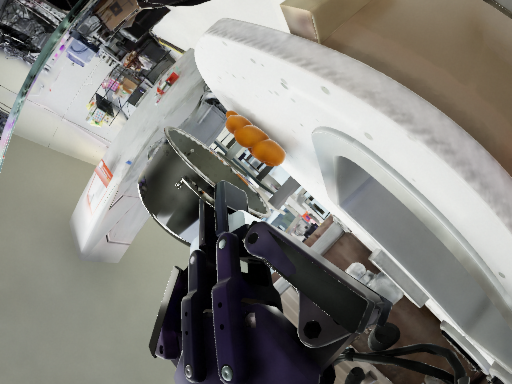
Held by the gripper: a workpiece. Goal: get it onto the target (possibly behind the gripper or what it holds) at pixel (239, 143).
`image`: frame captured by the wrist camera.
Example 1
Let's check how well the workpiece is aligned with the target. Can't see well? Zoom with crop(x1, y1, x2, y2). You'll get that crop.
crop(140, 90, 320, 270)
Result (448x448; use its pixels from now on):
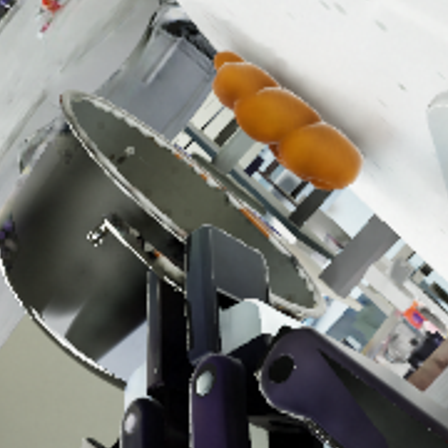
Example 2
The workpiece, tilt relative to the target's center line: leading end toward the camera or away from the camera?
toward
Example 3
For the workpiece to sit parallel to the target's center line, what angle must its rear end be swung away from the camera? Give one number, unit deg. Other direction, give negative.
-3
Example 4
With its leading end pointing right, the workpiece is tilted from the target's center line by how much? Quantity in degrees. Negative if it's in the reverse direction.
-1
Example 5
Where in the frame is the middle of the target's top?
(248, 133)
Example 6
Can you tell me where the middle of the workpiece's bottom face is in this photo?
(200, 194)
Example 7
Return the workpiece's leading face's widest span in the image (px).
343 px
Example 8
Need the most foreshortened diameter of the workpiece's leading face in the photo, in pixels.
64 px
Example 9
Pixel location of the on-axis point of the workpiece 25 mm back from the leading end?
(160, 242)
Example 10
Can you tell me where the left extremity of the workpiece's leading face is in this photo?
(75, 88)
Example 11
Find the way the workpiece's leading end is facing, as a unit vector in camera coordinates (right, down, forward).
[0.66, -0.73, -0.15]
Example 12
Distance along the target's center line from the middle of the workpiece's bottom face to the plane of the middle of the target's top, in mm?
29.8 mm
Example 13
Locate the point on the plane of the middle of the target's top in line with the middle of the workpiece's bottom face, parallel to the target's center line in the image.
(251, 136)
